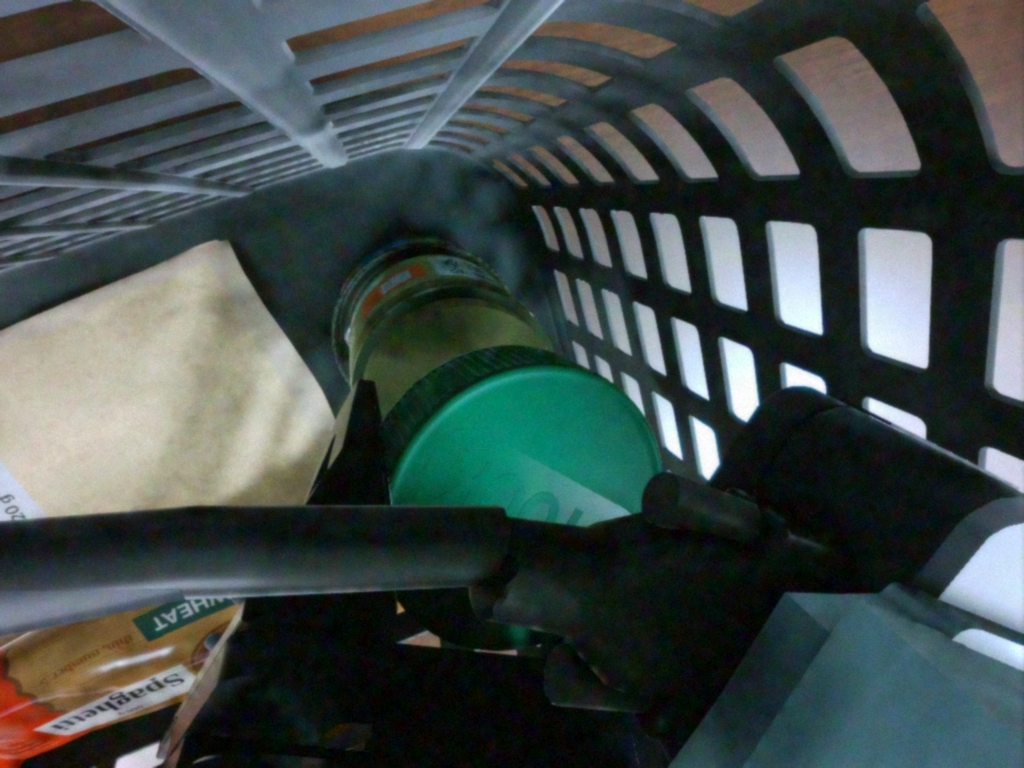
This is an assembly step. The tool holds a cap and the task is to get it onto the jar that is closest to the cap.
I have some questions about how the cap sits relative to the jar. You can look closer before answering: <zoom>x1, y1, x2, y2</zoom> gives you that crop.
<zoom>190, 180, 630, 620</zoom>
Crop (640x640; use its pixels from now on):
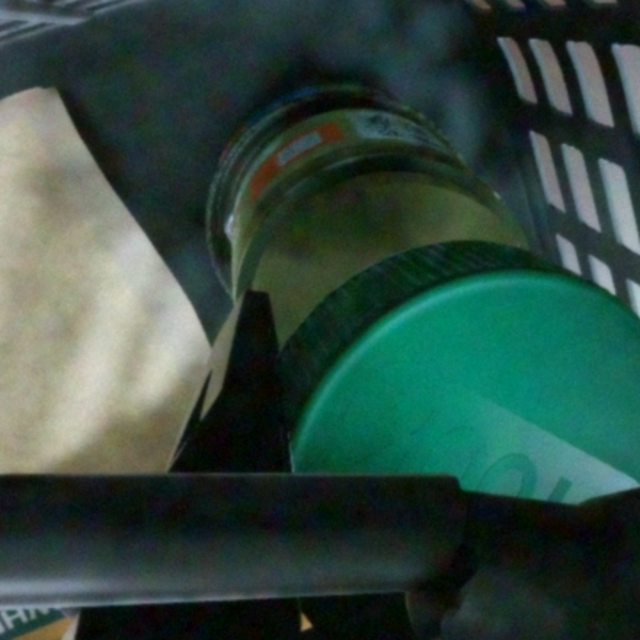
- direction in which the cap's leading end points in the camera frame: [-0.35, -0.21, 0.91]
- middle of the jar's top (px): [400, 324]

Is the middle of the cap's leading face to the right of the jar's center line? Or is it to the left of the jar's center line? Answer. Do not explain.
right
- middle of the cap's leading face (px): [455, 437]
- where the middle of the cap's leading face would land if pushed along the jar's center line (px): [413, 342]

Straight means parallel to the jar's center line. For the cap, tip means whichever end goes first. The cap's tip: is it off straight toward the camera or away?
Away, by 6°.

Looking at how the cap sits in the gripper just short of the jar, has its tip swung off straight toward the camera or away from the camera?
Its tip has swung 6° away from the camera.

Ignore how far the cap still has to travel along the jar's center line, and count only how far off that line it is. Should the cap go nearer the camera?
Yes
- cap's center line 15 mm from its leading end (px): [488, 473]
